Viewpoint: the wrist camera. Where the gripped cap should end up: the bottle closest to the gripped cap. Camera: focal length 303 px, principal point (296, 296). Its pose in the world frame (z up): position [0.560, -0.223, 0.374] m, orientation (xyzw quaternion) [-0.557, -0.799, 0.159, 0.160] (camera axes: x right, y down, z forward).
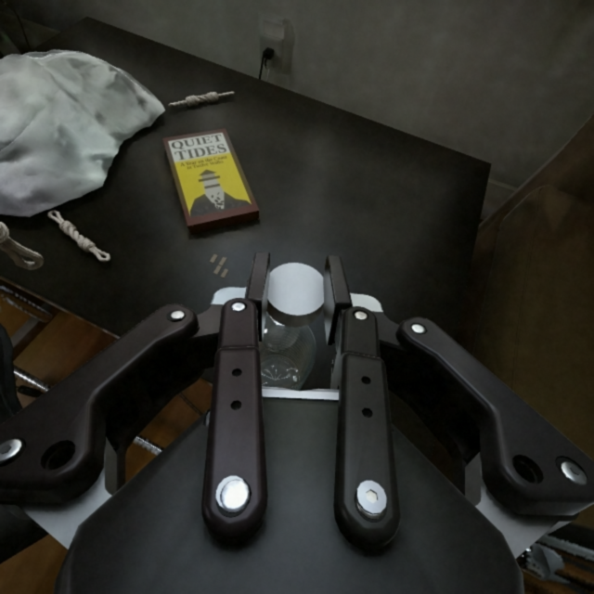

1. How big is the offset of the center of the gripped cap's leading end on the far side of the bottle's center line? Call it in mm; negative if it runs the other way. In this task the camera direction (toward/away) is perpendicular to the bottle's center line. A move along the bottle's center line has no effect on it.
-1
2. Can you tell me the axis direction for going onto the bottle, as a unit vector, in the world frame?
[0.00, 0.00, -1.00]
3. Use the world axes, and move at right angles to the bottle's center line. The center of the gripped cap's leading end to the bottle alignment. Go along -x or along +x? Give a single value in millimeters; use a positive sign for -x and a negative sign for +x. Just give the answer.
-1
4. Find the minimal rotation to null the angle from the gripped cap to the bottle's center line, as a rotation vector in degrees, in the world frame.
[-1, 7, 0]
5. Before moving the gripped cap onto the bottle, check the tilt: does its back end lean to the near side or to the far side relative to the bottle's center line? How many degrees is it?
far side, 7°
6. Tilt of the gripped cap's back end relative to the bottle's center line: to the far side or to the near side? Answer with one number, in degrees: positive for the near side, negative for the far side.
-7
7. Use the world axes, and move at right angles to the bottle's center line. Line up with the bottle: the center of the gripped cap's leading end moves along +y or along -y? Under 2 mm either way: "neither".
-y
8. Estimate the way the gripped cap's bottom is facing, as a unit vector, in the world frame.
[0.11, 0.02, -0.99]
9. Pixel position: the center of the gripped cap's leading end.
(293, 300)
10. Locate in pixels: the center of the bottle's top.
(279, 326)
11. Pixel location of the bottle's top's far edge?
(282, 308)
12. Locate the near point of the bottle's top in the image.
(277, 346)
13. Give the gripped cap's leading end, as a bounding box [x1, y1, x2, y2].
[264, 277, 322, 327]
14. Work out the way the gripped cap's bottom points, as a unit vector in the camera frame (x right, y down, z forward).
[-0.09, 0.53, 0.84]
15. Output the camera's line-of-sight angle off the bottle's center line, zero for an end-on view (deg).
20°
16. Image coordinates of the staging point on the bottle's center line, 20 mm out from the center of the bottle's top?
(280, 314)
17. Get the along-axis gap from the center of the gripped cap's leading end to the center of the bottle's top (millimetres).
41 mm
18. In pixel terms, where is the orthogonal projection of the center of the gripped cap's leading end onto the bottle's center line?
(282, 298)
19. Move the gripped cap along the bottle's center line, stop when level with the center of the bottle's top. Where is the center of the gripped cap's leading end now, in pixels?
(289, 328)
